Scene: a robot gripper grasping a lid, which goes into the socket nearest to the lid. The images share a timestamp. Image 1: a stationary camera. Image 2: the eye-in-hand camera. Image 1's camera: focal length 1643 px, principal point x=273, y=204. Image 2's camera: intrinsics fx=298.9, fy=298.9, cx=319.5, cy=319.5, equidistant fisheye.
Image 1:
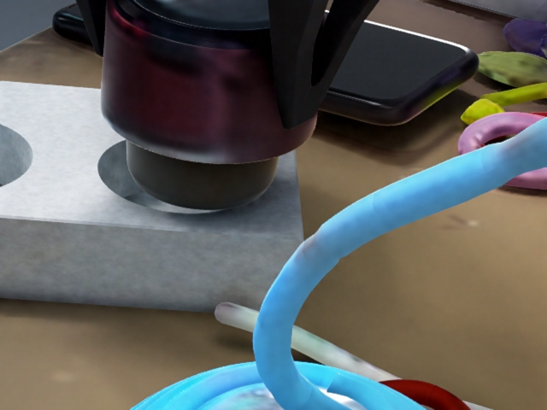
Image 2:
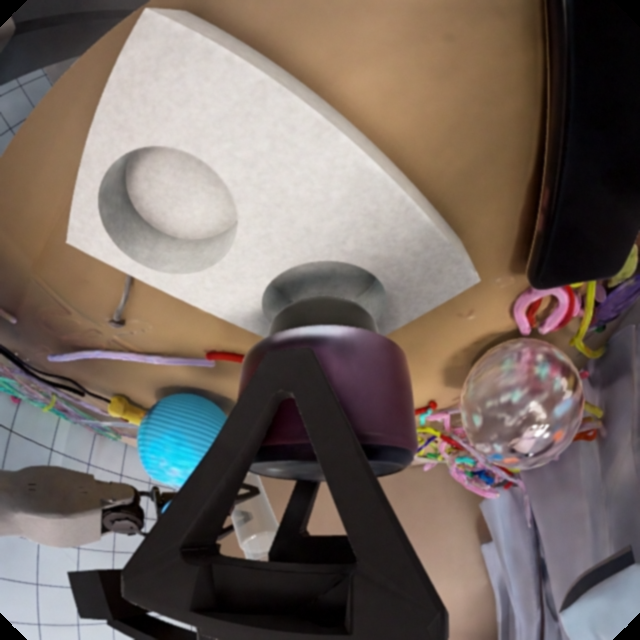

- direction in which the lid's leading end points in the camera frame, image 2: [0.00, -0.80, 0.59]
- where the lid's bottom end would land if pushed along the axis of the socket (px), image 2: x=322, y=321
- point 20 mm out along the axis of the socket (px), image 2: x=325, y=346
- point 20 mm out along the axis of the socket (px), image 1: x=185, y=117
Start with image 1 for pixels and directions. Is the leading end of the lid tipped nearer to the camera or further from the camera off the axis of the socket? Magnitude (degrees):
further, 0.8 degrees
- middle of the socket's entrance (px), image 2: x=324, y=307
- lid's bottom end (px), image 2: x=323, y=327
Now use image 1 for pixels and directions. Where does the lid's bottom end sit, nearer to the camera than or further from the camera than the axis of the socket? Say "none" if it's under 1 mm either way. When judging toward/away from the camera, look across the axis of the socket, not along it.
nearer
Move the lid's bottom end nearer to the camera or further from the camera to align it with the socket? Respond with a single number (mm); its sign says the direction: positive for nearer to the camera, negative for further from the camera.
-8
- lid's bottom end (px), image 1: x=200, y=176
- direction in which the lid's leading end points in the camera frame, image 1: [-0.10, 0.86, 0.50]
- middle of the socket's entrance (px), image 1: x=180, y=171
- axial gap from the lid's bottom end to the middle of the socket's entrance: 3 mm
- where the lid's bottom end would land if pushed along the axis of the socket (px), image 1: x=199, y=184
